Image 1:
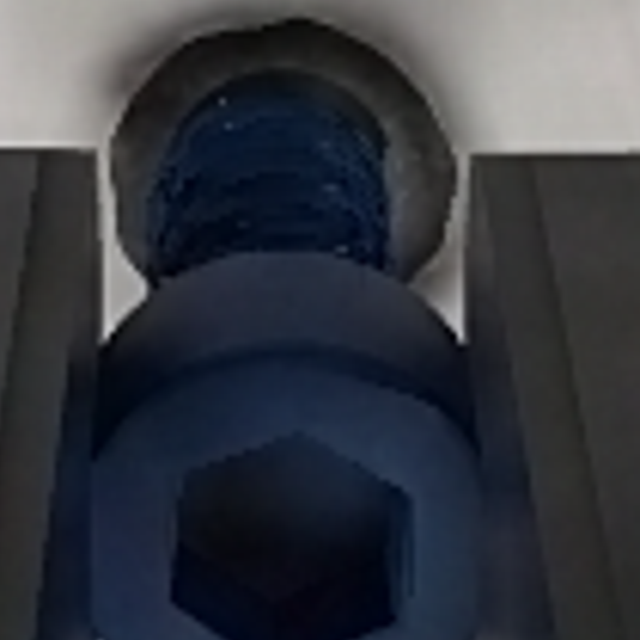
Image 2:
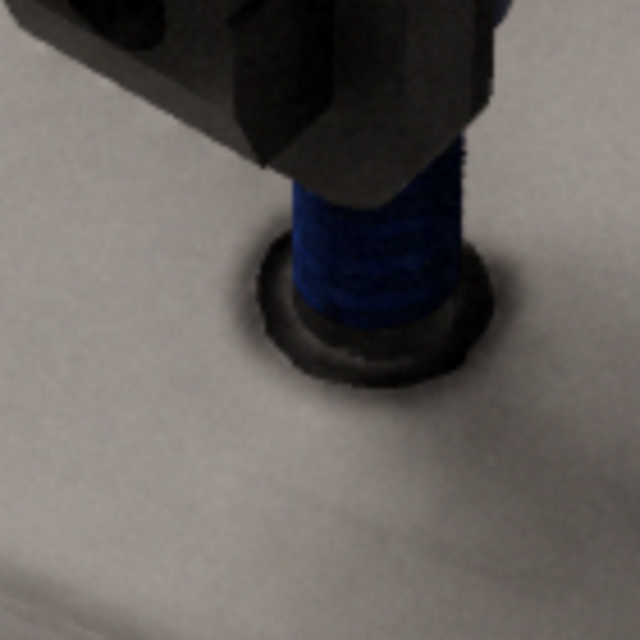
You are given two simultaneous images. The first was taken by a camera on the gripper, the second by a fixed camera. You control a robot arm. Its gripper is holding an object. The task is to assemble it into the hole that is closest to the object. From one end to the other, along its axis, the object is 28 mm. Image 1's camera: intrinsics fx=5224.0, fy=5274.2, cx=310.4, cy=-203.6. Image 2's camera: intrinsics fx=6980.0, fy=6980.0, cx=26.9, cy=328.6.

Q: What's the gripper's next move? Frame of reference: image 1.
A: Swing the object's rear end 7° up in the image, pivoting on its leading end. Then push it straight in.
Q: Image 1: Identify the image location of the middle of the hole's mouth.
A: (280, 184)
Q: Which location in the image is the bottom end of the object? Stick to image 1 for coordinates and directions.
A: (269, 199)
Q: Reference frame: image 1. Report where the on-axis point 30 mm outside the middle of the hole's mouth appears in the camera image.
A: (288, 445)
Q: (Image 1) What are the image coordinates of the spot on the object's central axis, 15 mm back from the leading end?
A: (278, 374)
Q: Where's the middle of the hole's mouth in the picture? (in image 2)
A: (373, 294)
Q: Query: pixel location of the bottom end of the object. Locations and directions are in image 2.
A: (377, 273)
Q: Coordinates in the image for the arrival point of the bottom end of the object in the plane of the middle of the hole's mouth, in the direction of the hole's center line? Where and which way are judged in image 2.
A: (374, 287)
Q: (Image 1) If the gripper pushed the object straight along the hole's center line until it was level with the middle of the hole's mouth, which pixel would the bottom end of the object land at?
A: (268, 191)
